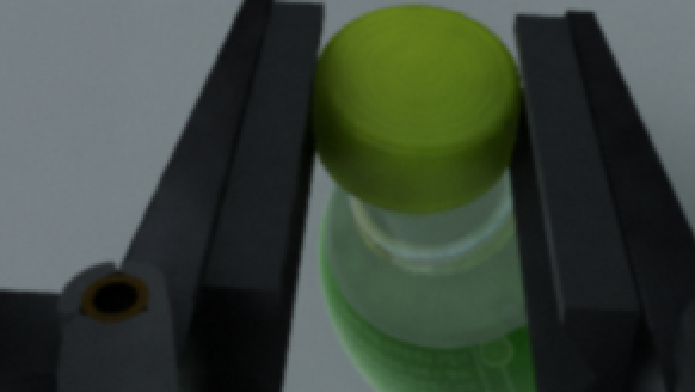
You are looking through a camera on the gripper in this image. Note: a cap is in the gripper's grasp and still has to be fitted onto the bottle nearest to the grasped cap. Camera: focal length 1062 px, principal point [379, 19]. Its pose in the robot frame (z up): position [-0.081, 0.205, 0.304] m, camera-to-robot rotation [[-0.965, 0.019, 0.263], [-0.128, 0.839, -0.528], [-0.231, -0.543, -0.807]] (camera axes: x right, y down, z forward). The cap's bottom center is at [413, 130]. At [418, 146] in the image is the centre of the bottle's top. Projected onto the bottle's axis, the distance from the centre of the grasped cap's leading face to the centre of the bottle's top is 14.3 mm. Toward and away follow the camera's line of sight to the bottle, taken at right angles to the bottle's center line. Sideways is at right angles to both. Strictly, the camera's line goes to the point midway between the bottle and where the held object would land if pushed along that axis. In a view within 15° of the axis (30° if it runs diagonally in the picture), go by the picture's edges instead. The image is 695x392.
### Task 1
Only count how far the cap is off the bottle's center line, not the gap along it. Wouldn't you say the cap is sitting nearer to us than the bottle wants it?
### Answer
Yes

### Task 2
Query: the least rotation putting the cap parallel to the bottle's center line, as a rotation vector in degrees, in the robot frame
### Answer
[-13, 13, 0]

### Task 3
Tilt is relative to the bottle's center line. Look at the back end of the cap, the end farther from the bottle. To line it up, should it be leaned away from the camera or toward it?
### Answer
Toward it

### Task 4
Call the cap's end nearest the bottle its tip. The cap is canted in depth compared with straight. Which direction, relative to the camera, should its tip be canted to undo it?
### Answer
Away from the camera

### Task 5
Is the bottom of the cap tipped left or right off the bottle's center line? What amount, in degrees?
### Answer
Left, 18 degrees

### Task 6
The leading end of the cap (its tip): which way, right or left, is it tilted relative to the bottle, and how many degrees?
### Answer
Left, 18°

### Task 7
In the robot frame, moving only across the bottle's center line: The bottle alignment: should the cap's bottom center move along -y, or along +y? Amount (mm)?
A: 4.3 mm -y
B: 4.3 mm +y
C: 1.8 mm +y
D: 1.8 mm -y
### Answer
A

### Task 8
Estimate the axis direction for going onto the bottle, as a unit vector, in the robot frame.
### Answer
[0.00, 0.00, -1.00]

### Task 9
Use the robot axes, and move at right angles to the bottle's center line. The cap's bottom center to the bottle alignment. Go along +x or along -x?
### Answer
+x

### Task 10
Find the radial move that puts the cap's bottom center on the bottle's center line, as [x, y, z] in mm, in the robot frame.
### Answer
[2.7, -4.3, 0.0]

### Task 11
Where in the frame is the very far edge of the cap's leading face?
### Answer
[379, 59]

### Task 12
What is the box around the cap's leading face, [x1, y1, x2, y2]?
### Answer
[312, 56, 515, 214]

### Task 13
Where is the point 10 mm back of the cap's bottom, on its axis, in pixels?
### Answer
[417, 85]

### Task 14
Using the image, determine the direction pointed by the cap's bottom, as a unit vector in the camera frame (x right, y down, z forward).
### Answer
[-0.03, 0.71, 0.70]

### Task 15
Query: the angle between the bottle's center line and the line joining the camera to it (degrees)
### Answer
29 degrees

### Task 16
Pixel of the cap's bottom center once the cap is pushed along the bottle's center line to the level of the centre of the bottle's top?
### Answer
[431, 170]
